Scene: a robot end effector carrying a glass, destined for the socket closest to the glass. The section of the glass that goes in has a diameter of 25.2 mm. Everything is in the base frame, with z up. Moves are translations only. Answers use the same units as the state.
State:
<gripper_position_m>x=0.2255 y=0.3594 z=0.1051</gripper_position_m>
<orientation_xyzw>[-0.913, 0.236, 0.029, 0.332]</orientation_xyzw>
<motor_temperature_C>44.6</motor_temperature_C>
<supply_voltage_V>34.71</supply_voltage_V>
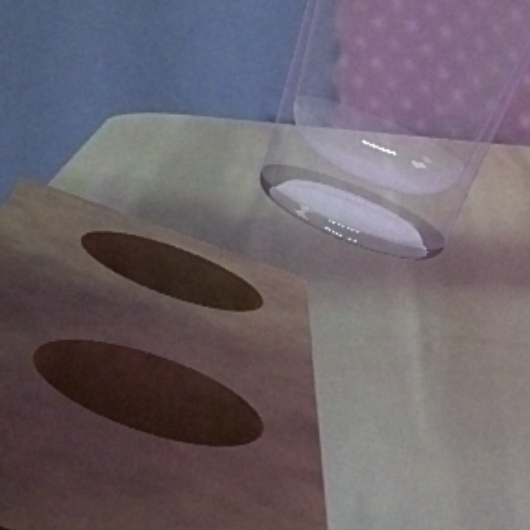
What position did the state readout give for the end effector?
x=0.2255 y=0.3594 z=0.1051
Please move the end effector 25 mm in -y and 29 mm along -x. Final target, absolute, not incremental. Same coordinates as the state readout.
x=0.1965 y=0.3344 z=0.1051
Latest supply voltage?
34.71 V
